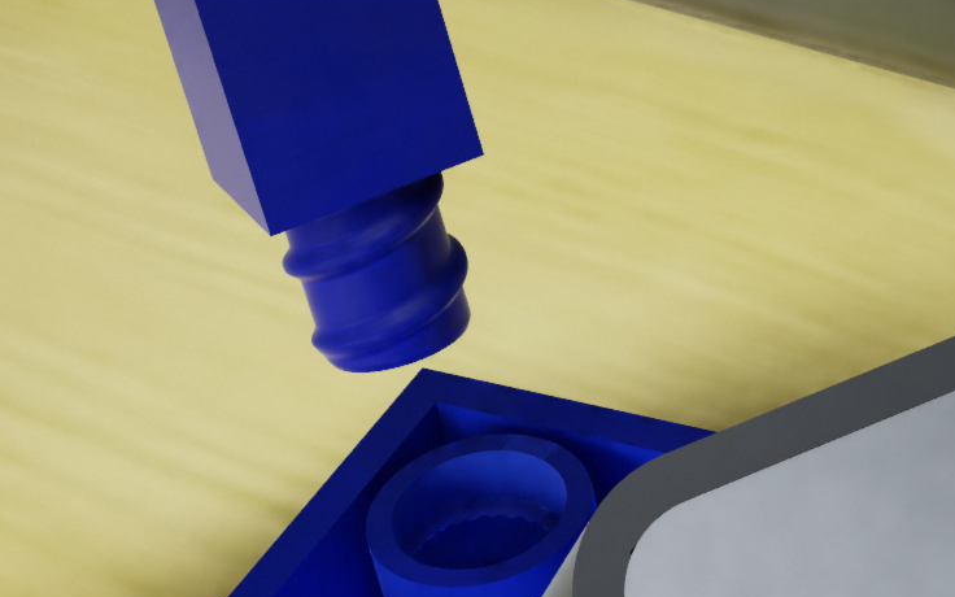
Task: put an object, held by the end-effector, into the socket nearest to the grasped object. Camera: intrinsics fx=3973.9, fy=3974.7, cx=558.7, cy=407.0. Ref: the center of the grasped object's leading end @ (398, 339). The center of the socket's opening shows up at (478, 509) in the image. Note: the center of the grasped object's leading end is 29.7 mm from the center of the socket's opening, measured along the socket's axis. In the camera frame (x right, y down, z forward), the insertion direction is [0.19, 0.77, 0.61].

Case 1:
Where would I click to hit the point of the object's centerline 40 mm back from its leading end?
(311, 61)
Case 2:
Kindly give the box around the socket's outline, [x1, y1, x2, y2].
[391, 450, 566, 569]
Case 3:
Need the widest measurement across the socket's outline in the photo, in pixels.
180 px
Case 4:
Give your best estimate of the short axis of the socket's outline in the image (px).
113 px
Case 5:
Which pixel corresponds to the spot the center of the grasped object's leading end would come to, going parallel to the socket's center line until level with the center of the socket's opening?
(445, 507)
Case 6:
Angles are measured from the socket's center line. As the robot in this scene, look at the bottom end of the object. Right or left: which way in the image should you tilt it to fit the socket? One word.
left
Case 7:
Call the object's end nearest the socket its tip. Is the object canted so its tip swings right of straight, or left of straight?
Right
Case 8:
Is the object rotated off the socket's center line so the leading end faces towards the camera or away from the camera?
towards
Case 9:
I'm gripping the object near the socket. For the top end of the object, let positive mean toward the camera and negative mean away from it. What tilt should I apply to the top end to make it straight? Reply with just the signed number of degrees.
15.1
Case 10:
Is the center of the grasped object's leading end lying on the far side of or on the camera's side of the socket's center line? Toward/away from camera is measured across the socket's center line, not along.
far side
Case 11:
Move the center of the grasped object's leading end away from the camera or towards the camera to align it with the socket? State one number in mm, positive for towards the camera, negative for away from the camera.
+2
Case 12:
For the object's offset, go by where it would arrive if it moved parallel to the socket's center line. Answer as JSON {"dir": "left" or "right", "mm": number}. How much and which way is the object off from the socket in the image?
{"dir": "left", "mm": 4}
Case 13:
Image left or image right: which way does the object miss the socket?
Image left
